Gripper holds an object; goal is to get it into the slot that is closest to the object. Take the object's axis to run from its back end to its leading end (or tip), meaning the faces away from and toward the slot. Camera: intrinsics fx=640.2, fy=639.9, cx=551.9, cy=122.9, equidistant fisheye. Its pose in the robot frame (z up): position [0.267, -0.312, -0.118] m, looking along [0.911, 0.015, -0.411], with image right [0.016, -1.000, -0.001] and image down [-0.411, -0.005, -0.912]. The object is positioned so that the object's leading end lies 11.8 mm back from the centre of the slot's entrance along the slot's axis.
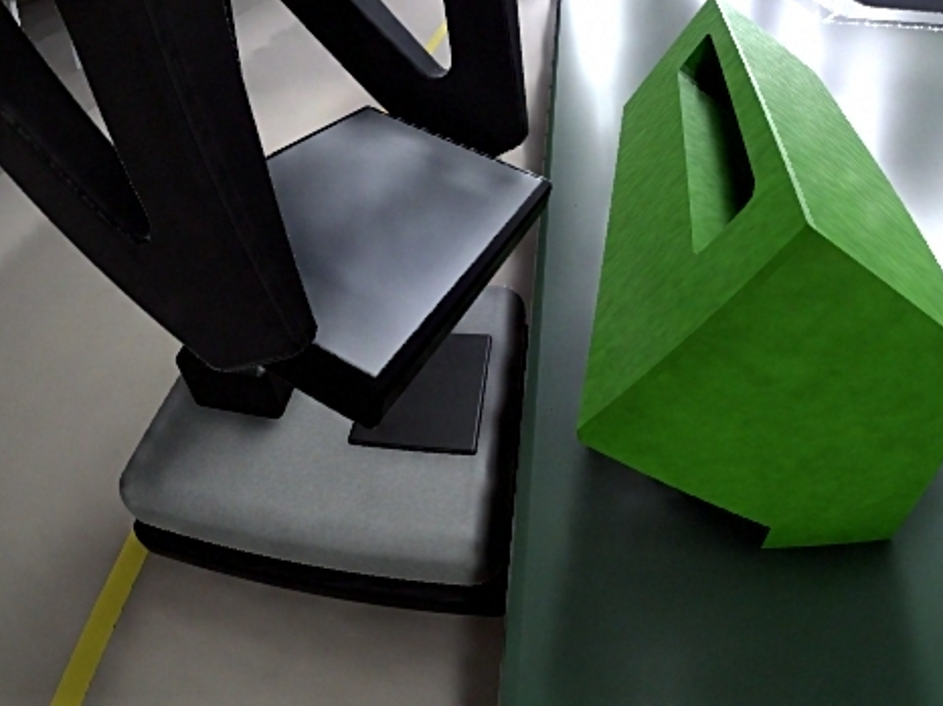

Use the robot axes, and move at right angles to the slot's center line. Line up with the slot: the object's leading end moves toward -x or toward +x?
+x
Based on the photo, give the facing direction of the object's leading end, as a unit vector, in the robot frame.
[-0.30, -0.92, -0.25]
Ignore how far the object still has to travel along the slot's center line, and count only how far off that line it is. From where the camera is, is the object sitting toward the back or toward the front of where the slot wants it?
front
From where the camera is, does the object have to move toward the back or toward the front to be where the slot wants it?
back
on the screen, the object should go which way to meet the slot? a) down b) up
b
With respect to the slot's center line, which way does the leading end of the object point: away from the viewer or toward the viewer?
toward
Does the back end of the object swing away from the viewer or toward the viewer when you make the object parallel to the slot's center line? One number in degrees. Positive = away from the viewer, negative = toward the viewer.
-18
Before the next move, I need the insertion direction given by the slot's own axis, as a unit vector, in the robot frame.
[-0.12, -0.82, -0.55]
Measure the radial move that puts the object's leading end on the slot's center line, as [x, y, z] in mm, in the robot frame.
[15.0, -17.1, 22.3]
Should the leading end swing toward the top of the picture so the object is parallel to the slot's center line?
no
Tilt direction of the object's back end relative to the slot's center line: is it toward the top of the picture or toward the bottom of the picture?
down
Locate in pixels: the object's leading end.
(485, 279)
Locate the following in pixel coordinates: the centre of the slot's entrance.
(705, 112)
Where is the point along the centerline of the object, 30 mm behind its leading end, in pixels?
(284, 181)
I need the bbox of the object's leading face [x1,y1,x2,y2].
[372, 179, 555, 437]
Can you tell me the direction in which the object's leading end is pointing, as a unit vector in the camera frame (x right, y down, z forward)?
[0.92, 0.36, -0.19]
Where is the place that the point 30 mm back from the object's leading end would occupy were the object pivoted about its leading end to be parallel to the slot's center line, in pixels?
(275, 136)
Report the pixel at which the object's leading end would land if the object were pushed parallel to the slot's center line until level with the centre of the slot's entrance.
(568, 329)
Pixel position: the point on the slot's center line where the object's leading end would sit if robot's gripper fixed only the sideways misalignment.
(630, 57)
